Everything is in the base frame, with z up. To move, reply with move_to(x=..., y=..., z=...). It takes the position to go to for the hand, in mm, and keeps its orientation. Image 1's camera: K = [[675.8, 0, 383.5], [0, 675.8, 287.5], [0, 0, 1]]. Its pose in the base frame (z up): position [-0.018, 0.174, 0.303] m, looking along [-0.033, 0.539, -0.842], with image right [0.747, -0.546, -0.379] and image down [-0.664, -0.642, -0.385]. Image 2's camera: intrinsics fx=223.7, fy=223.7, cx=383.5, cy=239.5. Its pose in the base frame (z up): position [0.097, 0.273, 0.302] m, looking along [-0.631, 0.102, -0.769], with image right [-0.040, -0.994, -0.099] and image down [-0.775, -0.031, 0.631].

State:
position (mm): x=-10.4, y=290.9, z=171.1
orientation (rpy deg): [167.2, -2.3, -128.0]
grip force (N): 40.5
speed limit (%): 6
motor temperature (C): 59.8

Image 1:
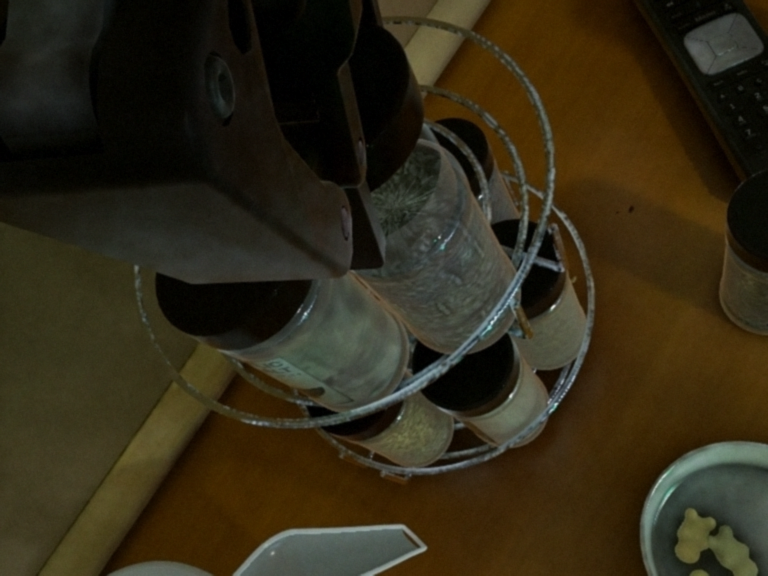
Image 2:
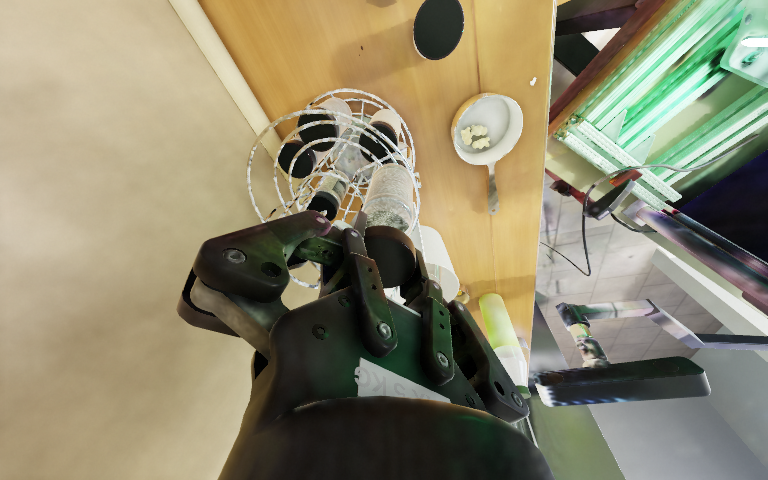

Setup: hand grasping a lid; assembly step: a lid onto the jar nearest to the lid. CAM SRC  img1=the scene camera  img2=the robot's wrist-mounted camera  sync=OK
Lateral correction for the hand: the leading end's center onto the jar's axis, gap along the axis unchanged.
move_to(x=-10.0, y=291.8, z=171.1)
